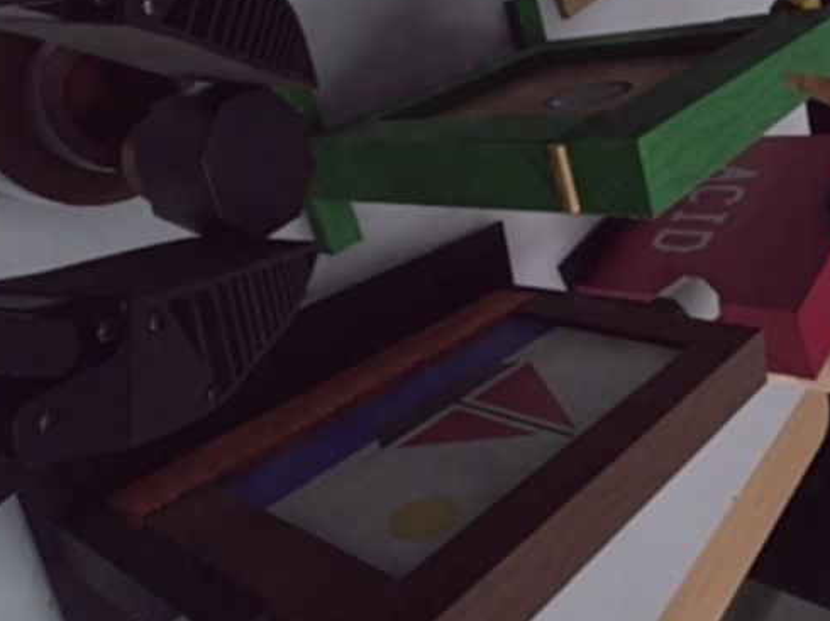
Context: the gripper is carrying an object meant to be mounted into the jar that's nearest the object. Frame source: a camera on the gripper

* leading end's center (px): [160, 159]
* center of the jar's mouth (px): [125, 97]
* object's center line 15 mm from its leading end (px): [213, 161]
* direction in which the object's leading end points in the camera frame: [-0.94, -0.05, 0.35]
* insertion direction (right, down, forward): [-0.79, -0.05, 0.61]
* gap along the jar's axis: 17 mm
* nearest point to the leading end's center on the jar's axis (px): [159, 94]
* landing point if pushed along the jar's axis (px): [126, 159]
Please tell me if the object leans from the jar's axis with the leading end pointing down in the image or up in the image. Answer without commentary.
up
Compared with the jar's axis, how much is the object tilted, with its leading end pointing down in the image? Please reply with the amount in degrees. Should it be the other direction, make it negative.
-3
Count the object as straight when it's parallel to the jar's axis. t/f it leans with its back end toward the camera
false
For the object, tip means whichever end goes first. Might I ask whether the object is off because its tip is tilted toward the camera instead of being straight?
Yes
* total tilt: 17 deg
